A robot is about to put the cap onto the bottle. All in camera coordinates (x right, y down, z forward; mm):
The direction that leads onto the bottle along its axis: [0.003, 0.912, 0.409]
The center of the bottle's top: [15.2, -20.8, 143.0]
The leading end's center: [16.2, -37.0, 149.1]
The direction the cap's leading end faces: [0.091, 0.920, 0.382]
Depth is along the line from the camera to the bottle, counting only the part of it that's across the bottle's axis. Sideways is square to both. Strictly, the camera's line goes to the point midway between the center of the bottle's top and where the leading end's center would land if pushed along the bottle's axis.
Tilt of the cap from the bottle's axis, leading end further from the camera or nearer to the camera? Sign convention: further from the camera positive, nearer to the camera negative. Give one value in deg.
-1.0
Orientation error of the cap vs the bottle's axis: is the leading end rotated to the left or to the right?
right
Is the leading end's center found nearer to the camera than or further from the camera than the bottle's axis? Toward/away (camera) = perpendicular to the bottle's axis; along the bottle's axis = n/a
further
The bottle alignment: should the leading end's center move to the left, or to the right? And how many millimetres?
right, 0.3 mm
